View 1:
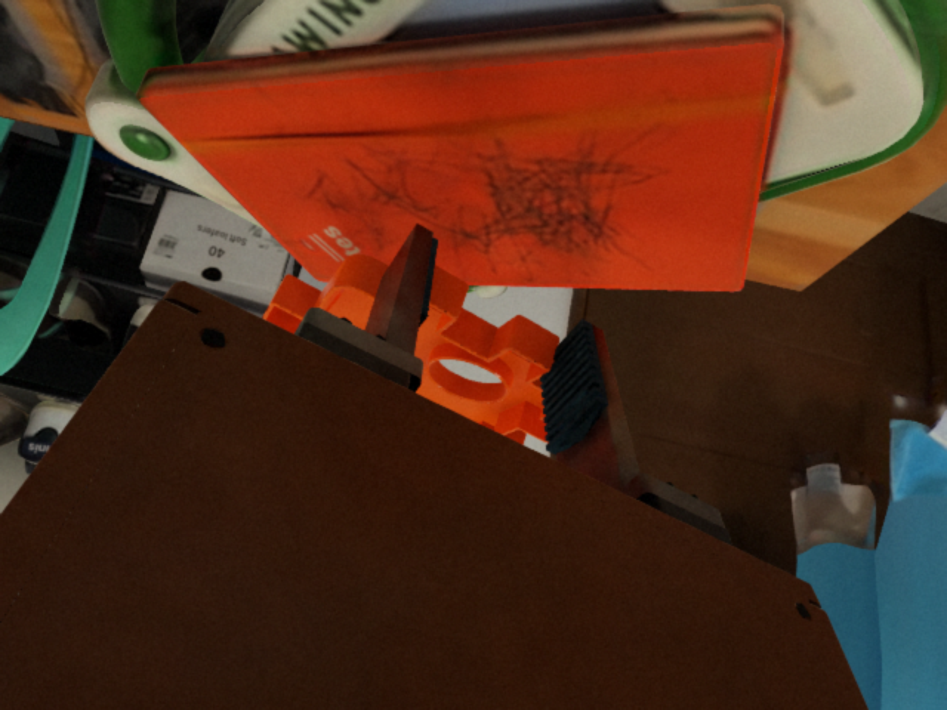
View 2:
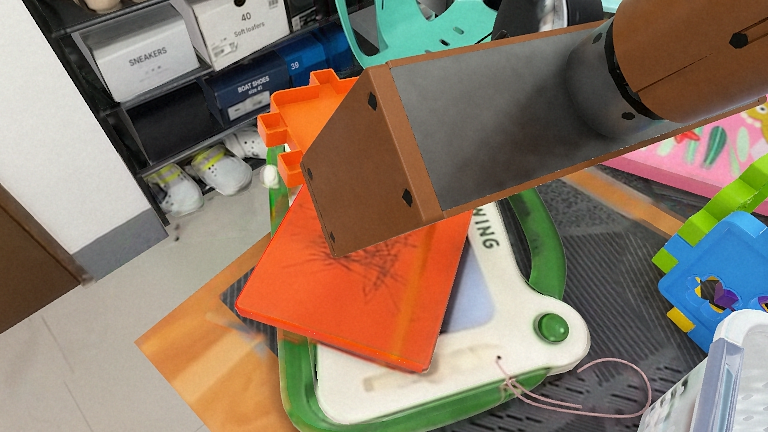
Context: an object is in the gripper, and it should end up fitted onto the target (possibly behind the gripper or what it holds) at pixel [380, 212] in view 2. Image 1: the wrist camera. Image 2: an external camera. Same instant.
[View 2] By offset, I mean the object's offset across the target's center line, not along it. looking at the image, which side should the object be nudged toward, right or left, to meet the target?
right
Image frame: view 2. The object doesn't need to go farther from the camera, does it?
No, it doesn't.
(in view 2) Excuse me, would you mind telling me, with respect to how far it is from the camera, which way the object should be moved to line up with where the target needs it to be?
Nearer the camera
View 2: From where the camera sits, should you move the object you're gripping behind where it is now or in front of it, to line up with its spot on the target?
In front
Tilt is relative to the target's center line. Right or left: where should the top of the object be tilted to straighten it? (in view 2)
left
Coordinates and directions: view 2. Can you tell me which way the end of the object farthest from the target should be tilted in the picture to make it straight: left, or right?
Left
